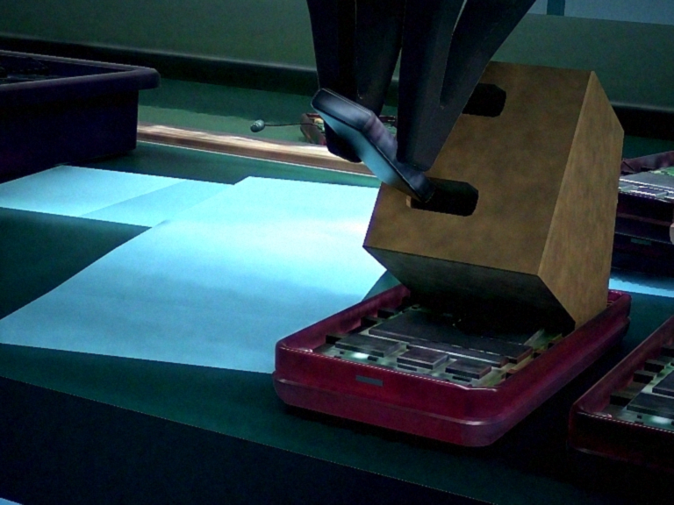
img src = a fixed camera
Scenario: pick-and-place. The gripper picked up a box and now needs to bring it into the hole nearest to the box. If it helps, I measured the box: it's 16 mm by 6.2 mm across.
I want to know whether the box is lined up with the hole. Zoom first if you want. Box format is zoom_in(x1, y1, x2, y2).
zoom_in(280, 70, 530, 320)
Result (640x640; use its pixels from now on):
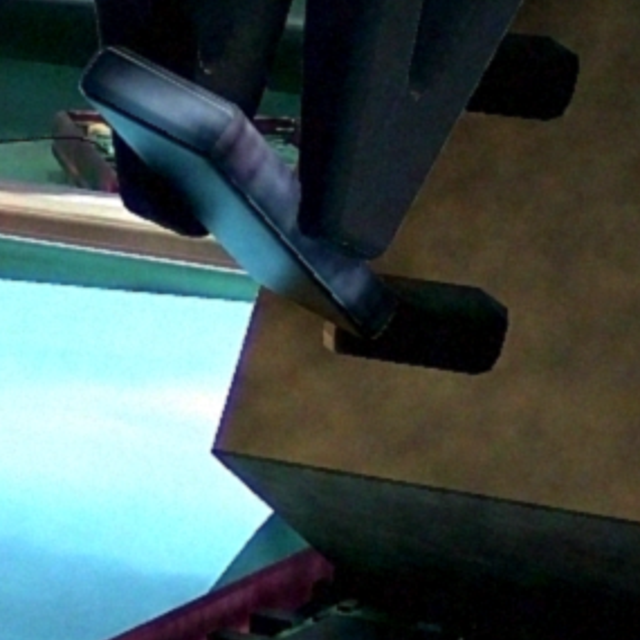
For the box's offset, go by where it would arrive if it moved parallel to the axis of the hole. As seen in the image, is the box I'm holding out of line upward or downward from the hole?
upward
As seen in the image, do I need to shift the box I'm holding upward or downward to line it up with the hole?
downward
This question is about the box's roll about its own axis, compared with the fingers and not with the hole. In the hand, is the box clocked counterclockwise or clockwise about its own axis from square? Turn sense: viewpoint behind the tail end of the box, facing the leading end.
clockwise
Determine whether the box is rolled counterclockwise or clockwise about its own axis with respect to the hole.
clockwise
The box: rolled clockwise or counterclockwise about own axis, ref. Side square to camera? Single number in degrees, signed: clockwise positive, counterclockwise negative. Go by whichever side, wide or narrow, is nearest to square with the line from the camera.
-18
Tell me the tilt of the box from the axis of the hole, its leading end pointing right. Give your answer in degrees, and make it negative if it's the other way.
-1
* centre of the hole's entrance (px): (416, 322)
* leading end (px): (327, 291)
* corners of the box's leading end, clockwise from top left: (278, 234), (408, 302), (377, 350), (248, 280)
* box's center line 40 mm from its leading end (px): (178, 122)
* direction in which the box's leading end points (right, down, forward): [0.37, 0.32, 0.87]
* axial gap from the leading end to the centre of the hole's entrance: 4.1 mm
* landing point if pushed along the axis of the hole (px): (341, 307)
